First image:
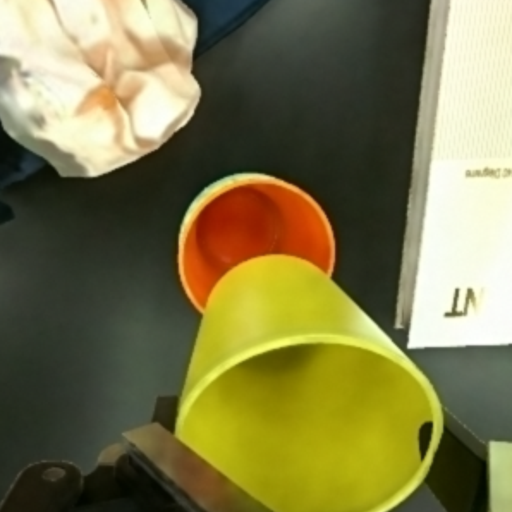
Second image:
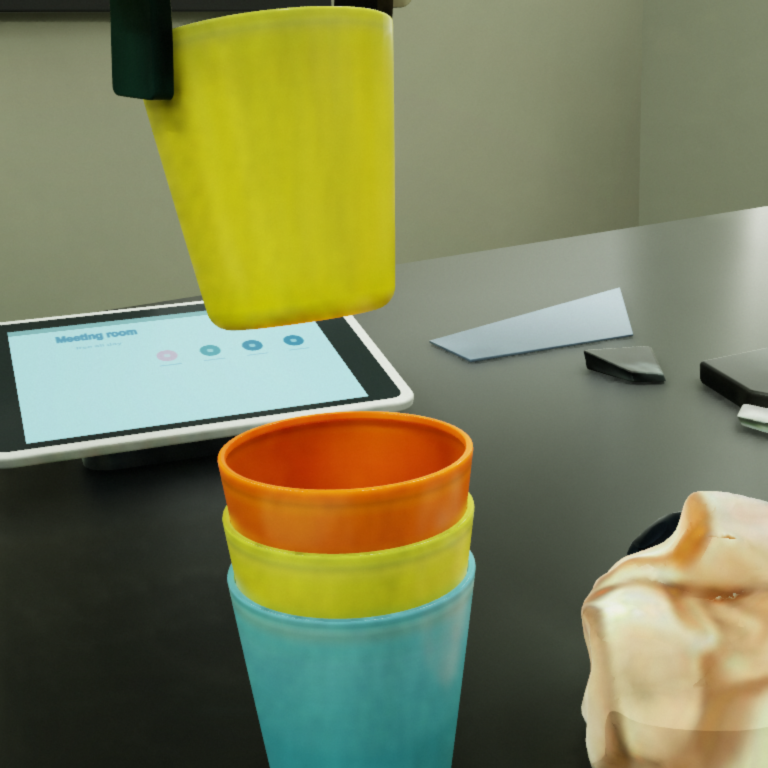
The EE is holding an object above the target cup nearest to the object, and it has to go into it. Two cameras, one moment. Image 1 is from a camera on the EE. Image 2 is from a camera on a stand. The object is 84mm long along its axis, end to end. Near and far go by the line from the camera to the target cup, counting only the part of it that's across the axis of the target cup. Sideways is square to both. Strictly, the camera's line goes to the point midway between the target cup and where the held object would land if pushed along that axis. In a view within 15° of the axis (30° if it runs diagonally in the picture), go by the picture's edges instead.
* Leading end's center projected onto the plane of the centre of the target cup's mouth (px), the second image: (311, 439)
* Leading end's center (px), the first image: (270, 311)

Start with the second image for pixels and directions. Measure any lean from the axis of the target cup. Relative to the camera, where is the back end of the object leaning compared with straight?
Away from the camera
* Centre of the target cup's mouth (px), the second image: (345, 446)

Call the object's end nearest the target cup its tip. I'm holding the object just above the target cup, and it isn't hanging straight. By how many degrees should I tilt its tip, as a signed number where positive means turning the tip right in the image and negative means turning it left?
-5°

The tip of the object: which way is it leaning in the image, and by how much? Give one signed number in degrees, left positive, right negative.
-5°
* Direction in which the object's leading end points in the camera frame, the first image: [0.02, -0.50, 0.86]
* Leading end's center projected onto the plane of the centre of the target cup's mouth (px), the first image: (257, 287)
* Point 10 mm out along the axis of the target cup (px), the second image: (344, 415)

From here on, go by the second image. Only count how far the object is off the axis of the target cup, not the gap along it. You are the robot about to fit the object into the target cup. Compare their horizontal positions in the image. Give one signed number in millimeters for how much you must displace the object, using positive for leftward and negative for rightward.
-10.4 mm

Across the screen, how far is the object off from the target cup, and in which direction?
10.4 mm to the left
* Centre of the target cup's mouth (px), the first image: (256, 259)
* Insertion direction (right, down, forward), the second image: [0.04, 0.96, 0.26]

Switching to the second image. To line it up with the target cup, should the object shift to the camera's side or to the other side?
the camera's side

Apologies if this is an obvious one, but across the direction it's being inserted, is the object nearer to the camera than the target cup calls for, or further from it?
further
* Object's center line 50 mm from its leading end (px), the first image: (287, 380)
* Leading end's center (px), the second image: (304, 319)
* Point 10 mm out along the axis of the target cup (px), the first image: (259, 264)

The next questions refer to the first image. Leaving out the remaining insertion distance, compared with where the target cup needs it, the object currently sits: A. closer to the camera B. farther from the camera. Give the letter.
B

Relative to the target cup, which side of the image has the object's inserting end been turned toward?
Right

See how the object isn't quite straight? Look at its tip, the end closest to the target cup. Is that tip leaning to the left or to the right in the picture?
Right
